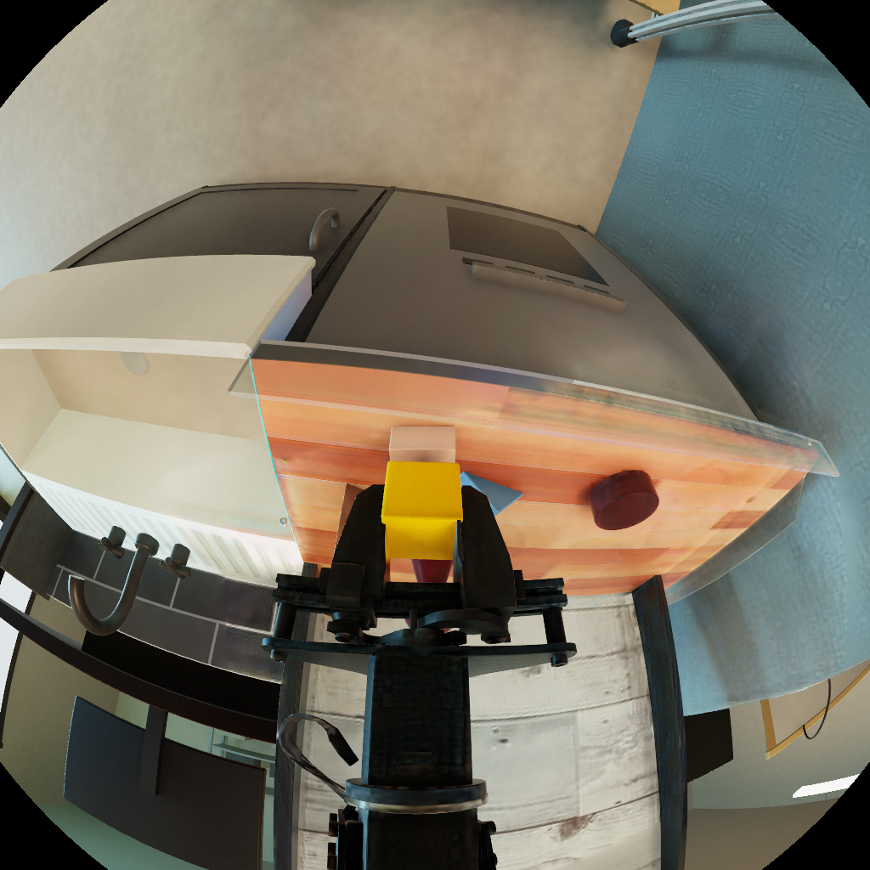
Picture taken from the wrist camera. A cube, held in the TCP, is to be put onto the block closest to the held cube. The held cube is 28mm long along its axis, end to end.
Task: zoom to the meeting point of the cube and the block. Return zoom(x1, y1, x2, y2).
zoom(330, 410, 500, 580)
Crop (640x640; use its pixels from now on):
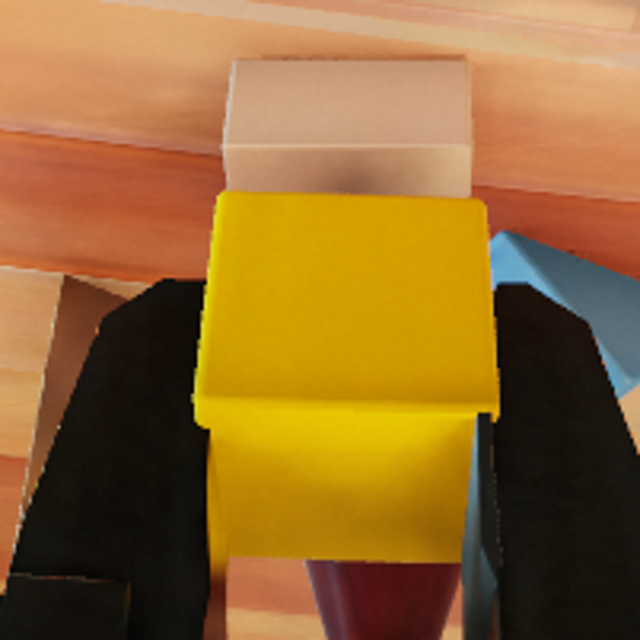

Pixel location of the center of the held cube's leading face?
[349, 279]

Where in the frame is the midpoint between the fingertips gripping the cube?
[347, 349]

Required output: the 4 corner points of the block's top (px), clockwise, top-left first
[219, 145], [474, 148], [464, 296], [240, 294]

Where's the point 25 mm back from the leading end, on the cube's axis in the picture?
[344, 466]

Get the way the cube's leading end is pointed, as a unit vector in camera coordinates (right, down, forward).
[0.00, -0.66, 0.75]

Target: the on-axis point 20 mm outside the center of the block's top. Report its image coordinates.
[344, 368]

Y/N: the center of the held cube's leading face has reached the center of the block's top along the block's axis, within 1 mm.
No

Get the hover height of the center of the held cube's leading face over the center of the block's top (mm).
11.3 mm

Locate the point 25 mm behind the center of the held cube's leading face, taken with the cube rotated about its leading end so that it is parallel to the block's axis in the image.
[342, 478]

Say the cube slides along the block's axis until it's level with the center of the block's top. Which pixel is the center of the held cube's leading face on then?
[352, 200]

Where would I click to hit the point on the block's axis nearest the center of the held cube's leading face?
[346, 304]

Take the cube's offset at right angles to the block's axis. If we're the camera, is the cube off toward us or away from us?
toward us

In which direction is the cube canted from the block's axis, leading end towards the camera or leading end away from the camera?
Away

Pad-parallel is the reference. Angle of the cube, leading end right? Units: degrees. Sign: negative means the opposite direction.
0

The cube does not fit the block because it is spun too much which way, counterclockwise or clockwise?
clockwise

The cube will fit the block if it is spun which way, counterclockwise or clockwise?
counterclockwise

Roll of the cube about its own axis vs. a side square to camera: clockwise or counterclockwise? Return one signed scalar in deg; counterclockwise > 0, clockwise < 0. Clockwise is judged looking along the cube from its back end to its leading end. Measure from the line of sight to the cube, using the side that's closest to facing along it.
0

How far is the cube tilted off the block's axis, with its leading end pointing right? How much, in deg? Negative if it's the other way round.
0

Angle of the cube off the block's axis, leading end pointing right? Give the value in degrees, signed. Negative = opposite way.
0
